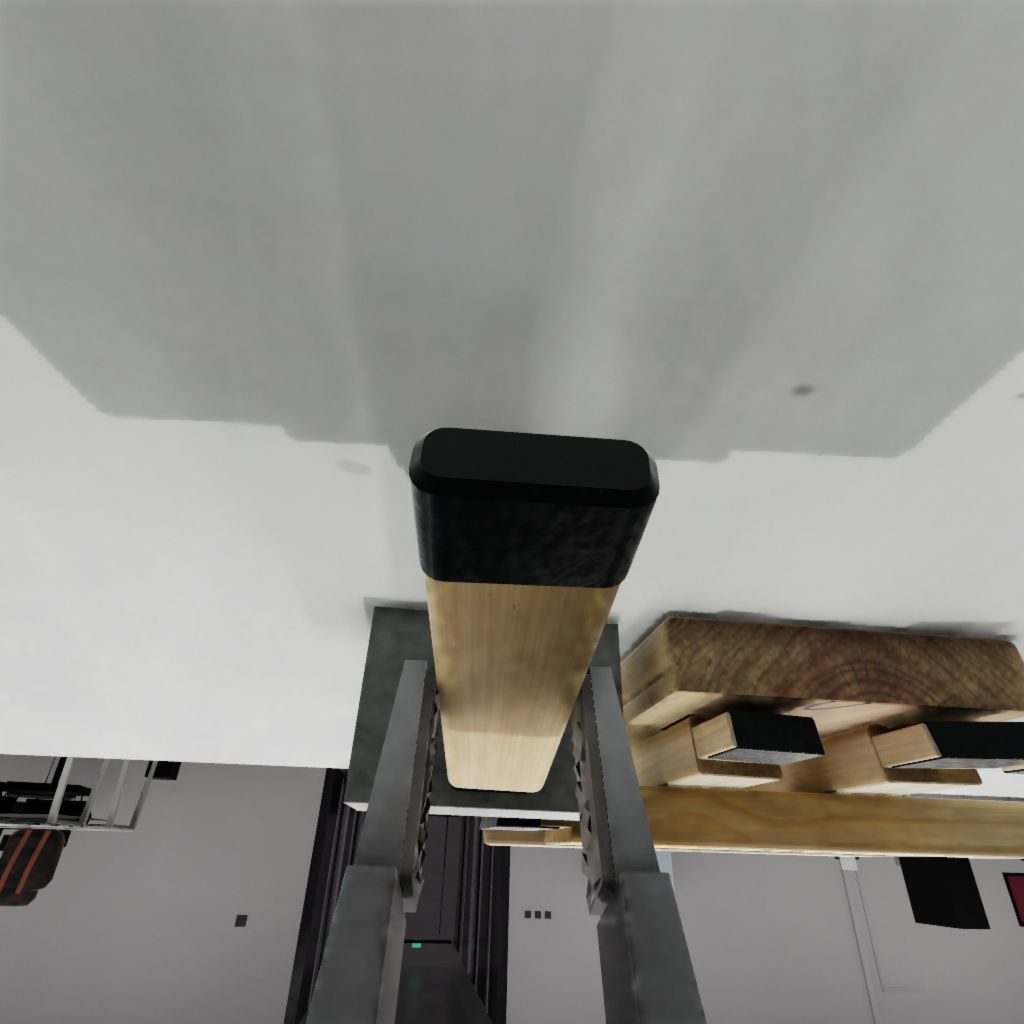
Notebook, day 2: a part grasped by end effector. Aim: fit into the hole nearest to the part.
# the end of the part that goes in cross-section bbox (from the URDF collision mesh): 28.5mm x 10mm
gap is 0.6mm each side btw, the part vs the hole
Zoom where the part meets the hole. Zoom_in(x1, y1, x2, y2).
zoom_in(380, 580, 640, 840)
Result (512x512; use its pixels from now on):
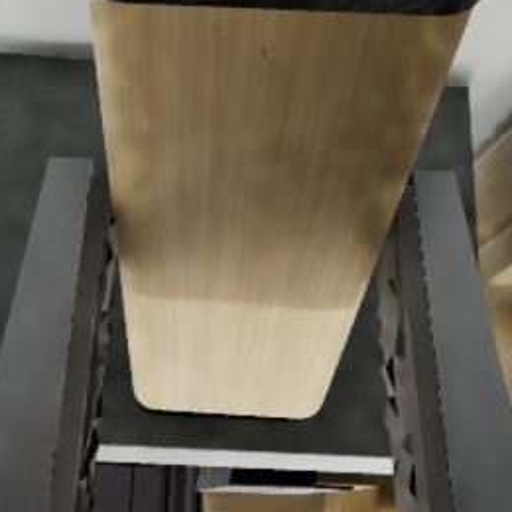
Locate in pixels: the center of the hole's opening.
x=228, y=379
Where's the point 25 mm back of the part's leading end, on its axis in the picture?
x=235, y=331
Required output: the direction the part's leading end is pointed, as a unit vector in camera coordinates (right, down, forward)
[-0.05, 0.61, 0.79]
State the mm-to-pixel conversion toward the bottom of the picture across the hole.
6.8
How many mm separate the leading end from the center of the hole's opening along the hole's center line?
Unclear when looking along the axis: probably 4 to 26 mm. A look from the side would help.
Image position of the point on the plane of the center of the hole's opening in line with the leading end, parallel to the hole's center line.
x=222, y=389
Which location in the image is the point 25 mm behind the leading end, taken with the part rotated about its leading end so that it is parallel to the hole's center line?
x=246, y=359
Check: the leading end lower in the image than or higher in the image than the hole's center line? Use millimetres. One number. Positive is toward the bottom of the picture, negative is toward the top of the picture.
1.4
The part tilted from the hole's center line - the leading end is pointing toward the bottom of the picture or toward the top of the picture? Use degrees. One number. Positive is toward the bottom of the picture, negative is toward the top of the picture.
8
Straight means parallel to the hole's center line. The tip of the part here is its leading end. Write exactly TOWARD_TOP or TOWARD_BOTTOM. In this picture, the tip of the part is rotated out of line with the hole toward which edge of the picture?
TOWARD_BOTTOM
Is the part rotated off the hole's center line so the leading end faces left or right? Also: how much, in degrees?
3° right
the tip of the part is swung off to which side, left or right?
right
